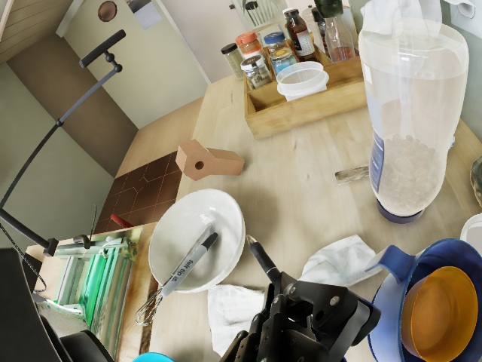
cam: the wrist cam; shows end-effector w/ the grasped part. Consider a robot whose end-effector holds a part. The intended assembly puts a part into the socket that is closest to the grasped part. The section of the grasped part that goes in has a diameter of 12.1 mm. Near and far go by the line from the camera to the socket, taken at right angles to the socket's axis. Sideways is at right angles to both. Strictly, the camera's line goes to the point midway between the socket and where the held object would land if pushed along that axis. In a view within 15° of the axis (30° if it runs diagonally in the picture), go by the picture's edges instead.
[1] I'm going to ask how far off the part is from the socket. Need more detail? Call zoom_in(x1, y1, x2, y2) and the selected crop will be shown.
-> zoom_in(170, 130, 310, 270)
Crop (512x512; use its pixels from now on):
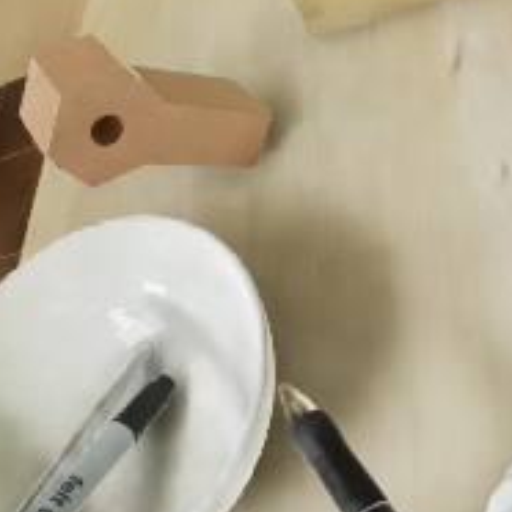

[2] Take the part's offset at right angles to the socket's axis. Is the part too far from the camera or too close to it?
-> Too far from the camera, by 2.1 mm.

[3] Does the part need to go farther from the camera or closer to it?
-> Closer to the camera, by 2.1 mm.
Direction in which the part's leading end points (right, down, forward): [-0.45, -0.56, 0.70]
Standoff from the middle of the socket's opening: 146.7 mm

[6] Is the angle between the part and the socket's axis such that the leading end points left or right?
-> Right

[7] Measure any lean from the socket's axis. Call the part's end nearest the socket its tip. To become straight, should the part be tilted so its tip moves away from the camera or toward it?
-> It should be tilted so its tip moves away from the camera.
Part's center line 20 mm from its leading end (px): [318, 438]
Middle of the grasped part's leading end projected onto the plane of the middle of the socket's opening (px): [96, 144]
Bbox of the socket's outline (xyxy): [90, 114, 123, 145]

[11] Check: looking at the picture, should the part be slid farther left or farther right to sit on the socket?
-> Farther right

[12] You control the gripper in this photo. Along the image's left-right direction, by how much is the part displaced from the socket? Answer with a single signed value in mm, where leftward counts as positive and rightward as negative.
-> +6.9 mm
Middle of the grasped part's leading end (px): [282, 385]
